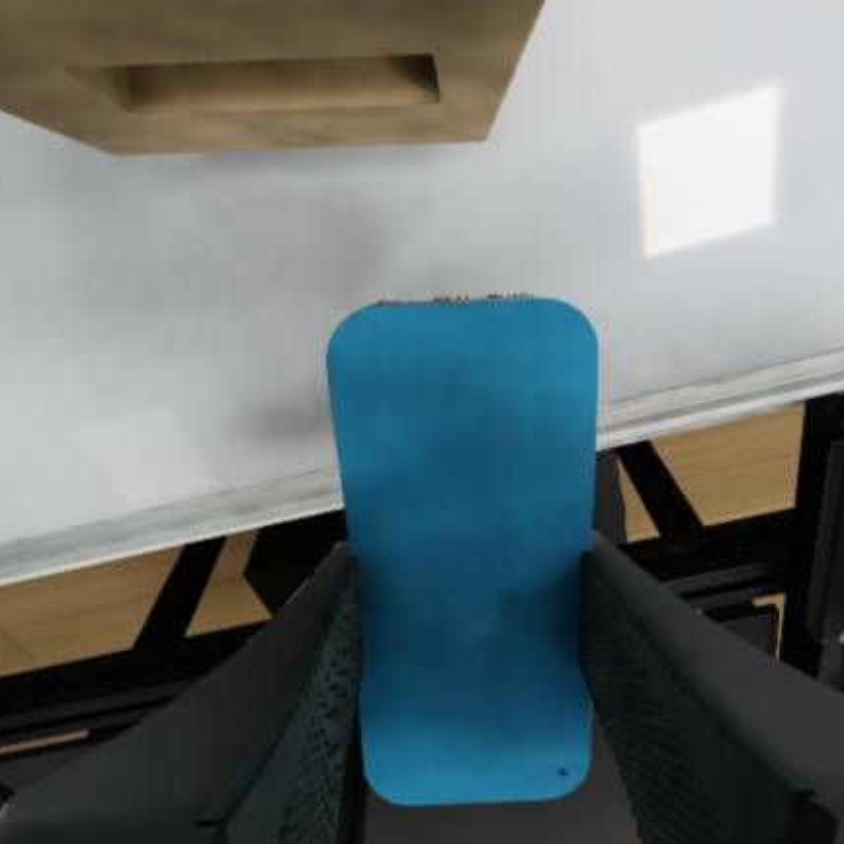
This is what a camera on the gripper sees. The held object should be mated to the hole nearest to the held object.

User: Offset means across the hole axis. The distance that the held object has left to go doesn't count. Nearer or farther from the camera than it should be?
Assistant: farther
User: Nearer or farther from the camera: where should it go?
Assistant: nearer
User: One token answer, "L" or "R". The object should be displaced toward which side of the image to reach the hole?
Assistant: L
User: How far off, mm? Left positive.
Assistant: -30.0 mm
